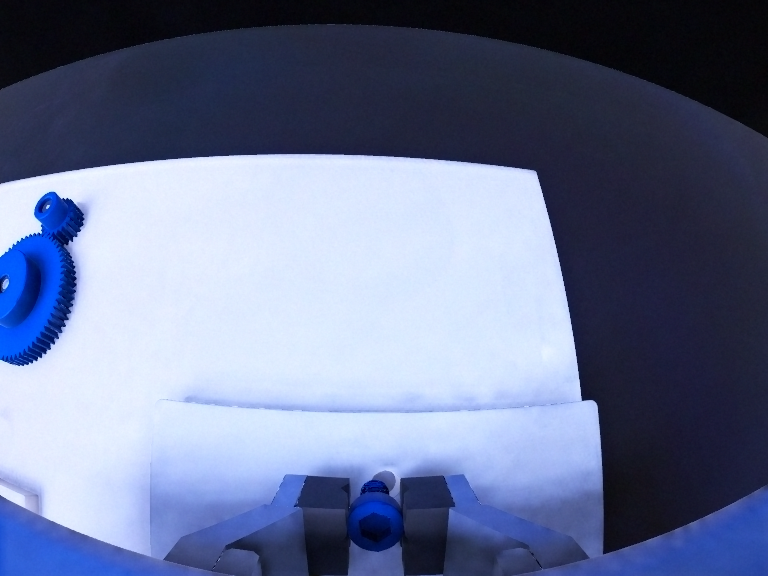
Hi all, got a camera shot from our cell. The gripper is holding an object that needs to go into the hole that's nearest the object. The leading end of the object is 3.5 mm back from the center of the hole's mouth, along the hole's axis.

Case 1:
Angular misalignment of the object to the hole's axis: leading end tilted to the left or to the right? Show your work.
Leading end at (374, 492)
20 mm back along its center line: (375, 515)
If it were straight, that would be at (379, 502)
The difference has a component of 4.4 px to the left
At about 4.28 px/mm, that's 4.4 / 4.28 = 1.0 mm
Its tail end leans asin(1.0 / 20) = 3° that way, so its leading end points to the right
Answer: right
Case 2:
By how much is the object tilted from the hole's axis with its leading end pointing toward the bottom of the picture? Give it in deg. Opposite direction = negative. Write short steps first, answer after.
Leading end at (374, 492)
20 mm back along its center line: (375, 515)
If it were straight, that would be at (379, 502)
The difference has a component of 13.0 px toward the bottom of the picture
At about 4.0 px/mm, that's 13.0 / 4.0 = 3.2 mm
Its tail end leans asin(3.2 / 20) = 9° that way, so its leading end points toward the top of the picture
Answer: -9
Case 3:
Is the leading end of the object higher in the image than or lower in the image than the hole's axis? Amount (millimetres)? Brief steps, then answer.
Leading end at (374, 492), hole at (385, 485)
Gap along the axis ≈ 3.5 mm
Pushed straight in, it lands at (373, 490)
Its miss has a component of 5.5 px toward the bottom of the picture
Scale that way ≈ 3.24 px/mm
Offset = 5.5 / 3.24 = 1.7 mm
Answer: lower, 1.7 mm
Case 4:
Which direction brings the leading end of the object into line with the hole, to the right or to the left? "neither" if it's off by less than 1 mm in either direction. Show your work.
Leading end at (374, 492), hole at (385, 485)
Gap along the axis ≈ 3.5 mm
Pushed straight in, it lands at (373, 490)
Its miss has a component of 12.0 px to the left
Scale that way ≈ 3.41 px/mm
Offset = 12.0 / 3.41 = 3.5 mm
Answer: right
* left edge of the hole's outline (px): (370, 485)
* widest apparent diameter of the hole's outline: 30 px
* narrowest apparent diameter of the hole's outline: 29 px
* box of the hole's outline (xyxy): [370, 470, 400, 499]
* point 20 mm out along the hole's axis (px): (393, 493)
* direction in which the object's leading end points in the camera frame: [-0.03, 0.24, 0.97]
